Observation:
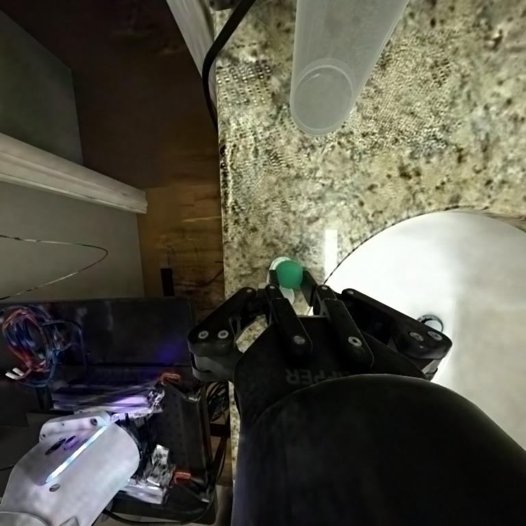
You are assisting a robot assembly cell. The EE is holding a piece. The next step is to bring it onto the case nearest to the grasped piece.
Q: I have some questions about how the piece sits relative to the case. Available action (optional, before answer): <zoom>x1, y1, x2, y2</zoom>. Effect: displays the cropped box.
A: <zoom>230, 220, 330, 320</zoom>
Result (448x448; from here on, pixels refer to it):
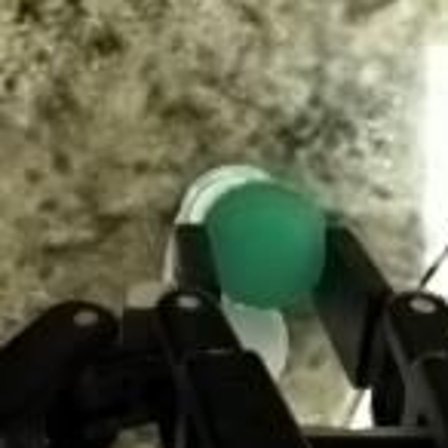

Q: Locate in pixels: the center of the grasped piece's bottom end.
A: (260, 241)

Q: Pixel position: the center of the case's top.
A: (236, 224)

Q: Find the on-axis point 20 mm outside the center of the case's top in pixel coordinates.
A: (238, 237)

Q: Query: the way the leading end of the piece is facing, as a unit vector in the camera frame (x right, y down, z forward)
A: [0.04, -0.21, 0.98]

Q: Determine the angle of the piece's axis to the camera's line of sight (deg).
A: 17°

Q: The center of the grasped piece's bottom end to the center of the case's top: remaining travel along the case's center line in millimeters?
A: Can't tell exactly from nearly end-on: probably 0 to 9 mm. A look from the side would settle it.

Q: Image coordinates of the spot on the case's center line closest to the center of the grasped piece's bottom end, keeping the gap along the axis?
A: (236, 228)

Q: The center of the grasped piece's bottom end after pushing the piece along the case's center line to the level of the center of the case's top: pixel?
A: (258, 238)

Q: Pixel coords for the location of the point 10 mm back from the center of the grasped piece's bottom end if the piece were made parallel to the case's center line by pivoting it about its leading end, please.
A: (262, 249)

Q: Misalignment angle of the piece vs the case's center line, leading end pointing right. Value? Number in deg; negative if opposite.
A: -4

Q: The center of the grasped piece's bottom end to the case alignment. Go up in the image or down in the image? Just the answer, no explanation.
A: up

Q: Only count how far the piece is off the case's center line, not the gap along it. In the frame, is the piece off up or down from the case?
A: down

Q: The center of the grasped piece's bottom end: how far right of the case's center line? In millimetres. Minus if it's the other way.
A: 5.8

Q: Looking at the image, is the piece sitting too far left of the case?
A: No

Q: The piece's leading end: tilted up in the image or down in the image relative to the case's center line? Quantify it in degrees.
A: up, 6°

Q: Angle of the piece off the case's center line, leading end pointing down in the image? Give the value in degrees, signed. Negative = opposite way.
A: -6
